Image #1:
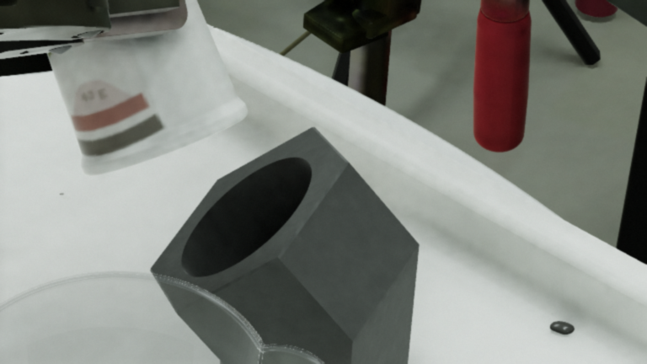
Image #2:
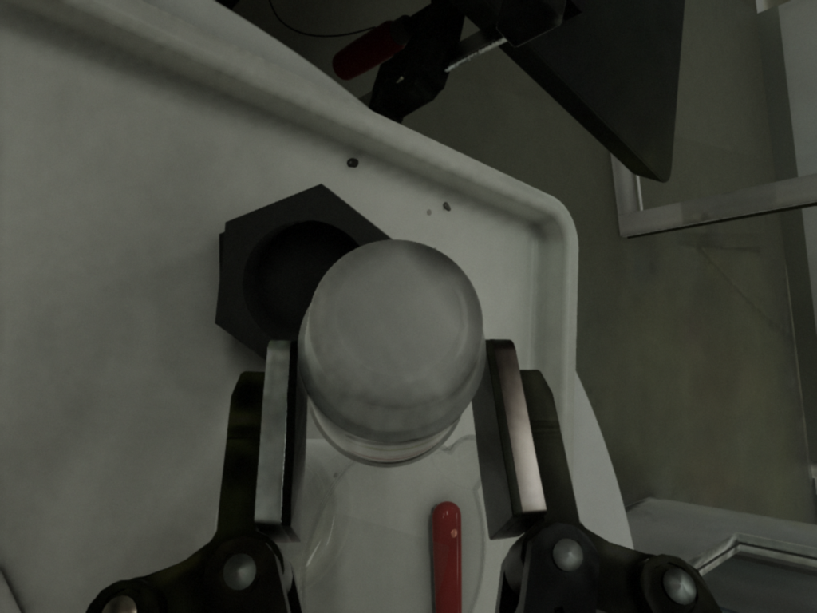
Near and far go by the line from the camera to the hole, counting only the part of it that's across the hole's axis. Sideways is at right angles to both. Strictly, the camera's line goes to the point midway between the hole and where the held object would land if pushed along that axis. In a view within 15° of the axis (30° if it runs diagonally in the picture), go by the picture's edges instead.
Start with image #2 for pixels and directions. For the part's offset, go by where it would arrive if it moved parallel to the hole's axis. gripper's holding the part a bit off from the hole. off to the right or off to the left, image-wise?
to the right
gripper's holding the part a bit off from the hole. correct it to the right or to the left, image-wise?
to the left
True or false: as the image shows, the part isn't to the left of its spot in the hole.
True
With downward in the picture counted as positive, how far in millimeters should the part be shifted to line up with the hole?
-24.0 mm
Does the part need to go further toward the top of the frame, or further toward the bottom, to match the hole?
Further toward the top
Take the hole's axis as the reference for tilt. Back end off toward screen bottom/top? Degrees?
Toward screen top, 25°
